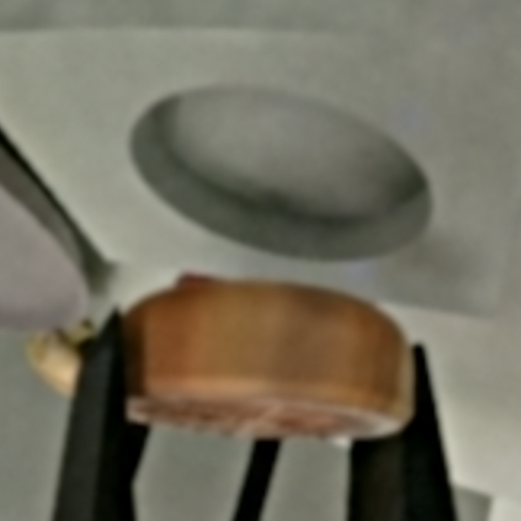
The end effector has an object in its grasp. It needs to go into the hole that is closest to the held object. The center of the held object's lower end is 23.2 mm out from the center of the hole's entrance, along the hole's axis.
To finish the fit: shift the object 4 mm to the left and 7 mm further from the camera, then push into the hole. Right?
Not yet. That move goes the wrong way. Swing the object's tail end 11° to the left and 3° nearer to the camera, pivoting on its leading end. Move the object 4 mm to the left and 7 mm nearer to the camera. Then guide it straight in.
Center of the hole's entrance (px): (277, 187)
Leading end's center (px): (263, 315)
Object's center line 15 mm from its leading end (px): (258, 393)
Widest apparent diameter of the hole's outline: 313 px
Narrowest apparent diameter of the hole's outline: 162 px
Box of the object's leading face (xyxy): [136, 271, 391, 346]
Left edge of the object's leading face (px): (136, 304)
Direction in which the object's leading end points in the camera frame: [0.08, -0.95, 0.30]
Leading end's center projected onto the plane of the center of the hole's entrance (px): (291, 210)
